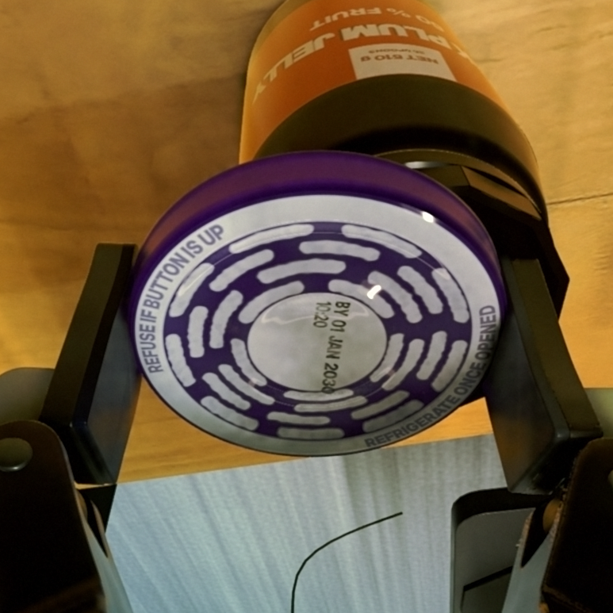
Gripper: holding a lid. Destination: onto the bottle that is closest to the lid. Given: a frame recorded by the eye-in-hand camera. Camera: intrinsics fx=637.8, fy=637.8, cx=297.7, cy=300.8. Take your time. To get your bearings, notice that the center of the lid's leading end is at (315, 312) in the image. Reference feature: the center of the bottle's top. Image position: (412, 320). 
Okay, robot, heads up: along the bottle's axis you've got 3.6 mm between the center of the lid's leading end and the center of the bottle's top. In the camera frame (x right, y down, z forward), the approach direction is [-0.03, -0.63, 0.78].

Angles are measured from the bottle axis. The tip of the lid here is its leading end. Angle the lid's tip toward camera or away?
away

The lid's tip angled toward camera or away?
toward

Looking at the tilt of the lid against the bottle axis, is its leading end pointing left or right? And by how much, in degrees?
Right, 1.4 degrees

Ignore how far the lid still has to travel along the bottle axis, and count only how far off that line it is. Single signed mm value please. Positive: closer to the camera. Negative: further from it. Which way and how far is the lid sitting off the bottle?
9

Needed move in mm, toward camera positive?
-9 mm

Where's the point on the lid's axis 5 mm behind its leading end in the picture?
(316, 331)

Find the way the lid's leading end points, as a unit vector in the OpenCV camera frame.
[-0.01, -0.66, 0.75]

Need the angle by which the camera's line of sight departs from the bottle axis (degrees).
42.2 degrees

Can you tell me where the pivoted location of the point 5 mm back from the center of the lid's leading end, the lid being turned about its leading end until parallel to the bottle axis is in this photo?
(317, 330)

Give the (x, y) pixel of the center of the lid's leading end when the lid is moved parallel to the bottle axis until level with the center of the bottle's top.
(314, 300)

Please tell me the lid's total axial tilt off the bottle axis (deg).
2.6 degrees
